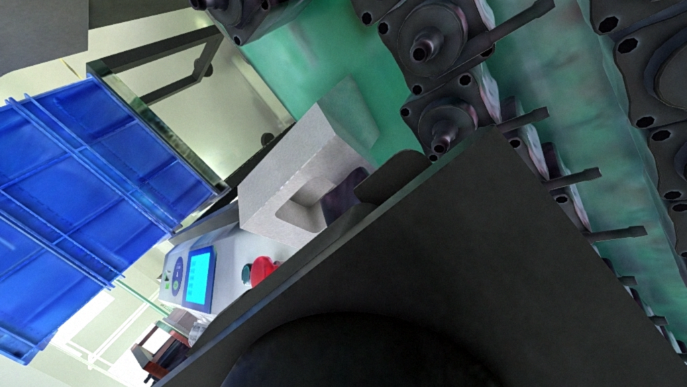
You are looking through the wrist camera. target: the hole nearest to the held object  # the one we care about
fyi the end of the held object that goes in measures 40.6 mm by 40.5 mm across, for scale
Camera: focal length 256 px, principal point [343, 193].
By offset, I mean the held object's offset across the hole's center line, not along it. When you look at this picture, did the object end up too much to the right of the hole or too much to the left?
right

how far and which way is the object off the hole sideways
27.6 mm right

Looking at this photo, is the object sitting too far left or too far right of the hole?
It's sitting too far right.

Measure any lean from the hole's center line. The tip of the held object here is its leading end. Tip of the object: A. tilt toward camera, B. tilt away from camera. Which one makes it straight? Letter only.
B

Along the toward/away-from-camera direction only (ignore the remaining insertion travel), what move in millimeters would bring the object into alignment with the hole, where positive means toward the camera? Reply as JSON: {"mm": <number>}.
{"mm": -2.9}
